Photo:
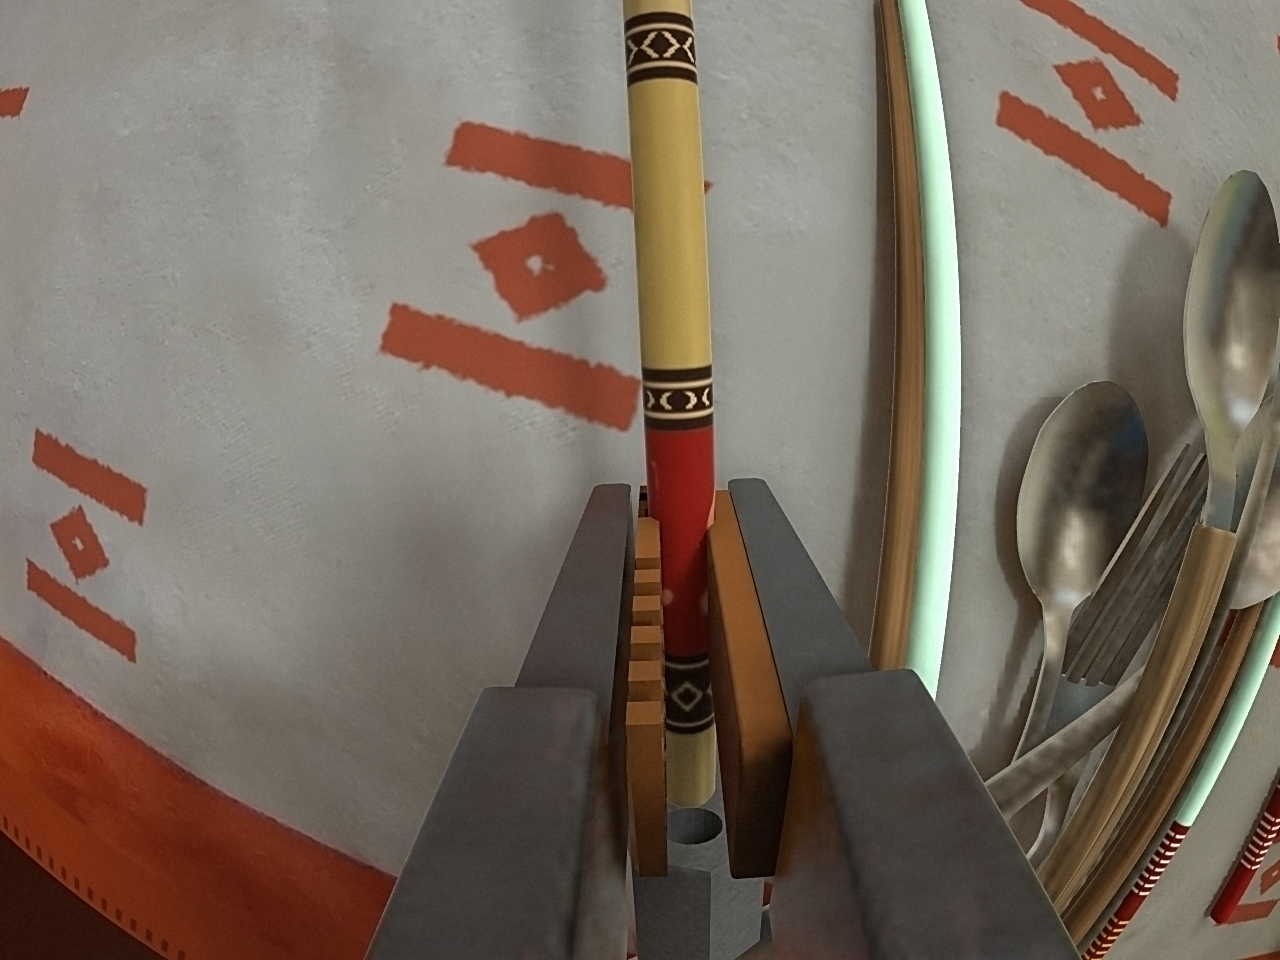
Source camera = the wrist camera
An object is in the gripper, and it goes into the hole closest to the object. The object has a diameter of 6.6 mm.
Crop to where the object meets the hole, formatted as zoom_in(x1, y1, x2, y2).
zoom_in(490, 580, 870, 960)
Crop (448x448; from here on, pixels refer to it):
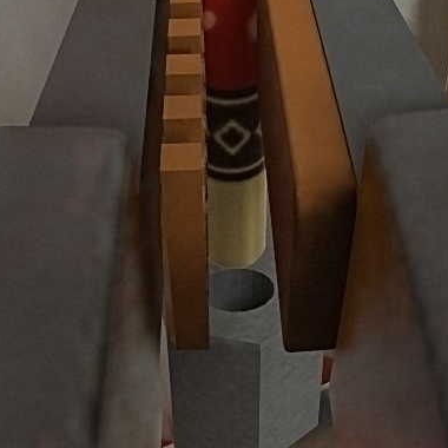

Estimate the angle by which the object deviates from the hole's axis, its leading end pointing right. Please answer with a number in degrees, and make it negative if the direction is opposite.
0

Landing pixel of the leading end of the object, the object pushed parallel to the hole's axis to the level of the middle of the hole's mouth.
[234, 306]

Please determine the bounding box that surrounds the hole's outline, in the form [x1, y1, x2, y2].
[199, 268, 274, 311]

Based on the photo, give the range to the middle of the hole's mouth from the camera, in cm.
9.0 cm

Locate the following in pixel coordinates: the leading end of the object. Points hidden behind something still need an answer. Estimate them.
[233, 250]

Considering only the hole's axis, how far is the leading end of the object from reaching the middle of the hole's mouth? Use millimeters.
7.8 mm

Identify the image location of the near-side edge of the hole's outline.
[237, 312]

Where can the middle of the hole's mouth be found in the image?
[237, 289]

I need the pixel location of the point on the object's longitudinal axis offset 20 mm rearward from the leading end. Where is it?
[230, 97]

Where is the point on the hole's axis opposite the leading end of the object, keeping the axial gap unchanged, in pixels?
[236, 234]

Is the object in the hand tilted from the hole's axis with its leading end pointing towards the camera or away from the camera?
Away

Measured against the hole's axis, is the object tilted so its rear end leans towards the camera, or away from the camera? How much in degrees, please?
Towards, 11°

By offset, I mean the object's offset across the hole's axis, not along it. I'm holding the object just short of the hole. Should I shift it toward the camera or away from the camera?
I should shift it away from the camera.

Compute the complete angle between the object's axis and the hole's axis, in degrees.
11°
